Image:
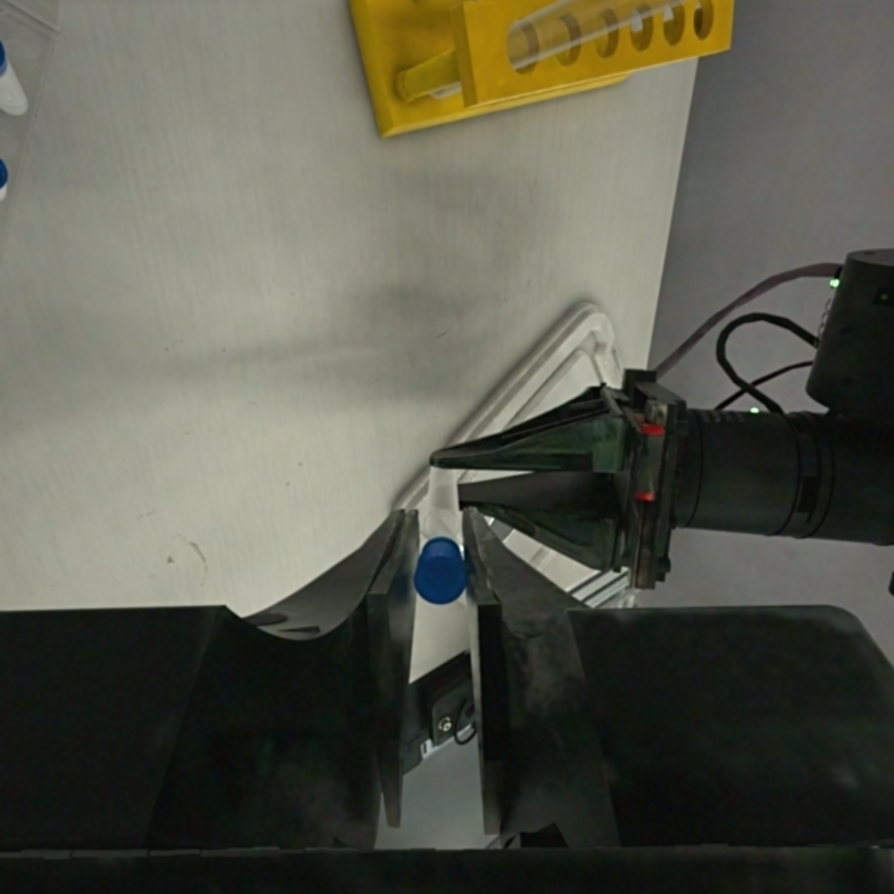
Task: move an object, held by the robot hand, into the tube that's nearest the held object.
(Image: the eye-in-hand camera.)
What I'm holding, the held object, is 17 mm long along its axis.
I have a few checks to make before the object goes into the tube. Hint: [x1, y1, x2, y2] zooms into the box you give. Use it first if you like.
[340, 480, 490, 630]
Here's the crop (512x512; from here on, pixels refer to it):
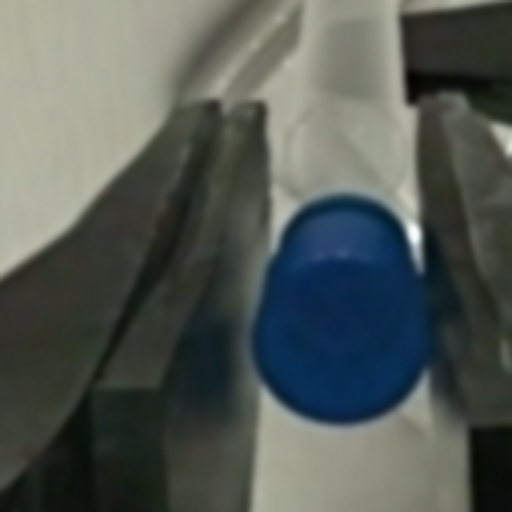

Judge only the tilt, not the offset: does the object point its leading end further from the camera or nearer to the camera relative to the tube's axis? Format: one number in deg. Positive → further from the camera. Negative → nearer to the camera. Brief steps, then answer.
Leading end at (345, 250)
10 mm back along its center line: (342, 303)
If it were straight, that would be at (344, 311)
The difference has a component of 7.9 px nearer to the camera
At about 12.07 px/mm, that's 7.9 / 12.07 = 0.7 mm
Its rear end leans asin(0.7 / 10) = 4° that way, so its leading end points further from the camera
=> 4

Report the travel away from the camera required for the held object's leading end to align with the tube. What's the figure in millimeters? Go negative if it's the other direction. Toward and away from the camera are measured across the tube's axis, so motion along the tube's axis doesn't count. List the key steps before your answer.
Leading end at (345, 250), tube at (347, 157)
Gap along the axis ≈ 29.3 mm
Pushed straight in, it lands at (348, 113)
Its miss has a component of 43.5 px nearer to the camera
Scale that way ≈ 9.5 px/mm
Offset = 43.5 / 9.5 = 4.6 mm
=> 4.6
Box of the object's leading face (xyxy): [277, 186, 413, 314]
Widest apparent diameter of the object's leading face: 136 px
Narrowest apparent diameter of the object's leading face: 127 px
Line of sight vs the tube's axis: 23°
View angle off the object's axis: 23°
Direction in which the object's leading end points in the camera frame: [0.01, -0.18, 0.98]
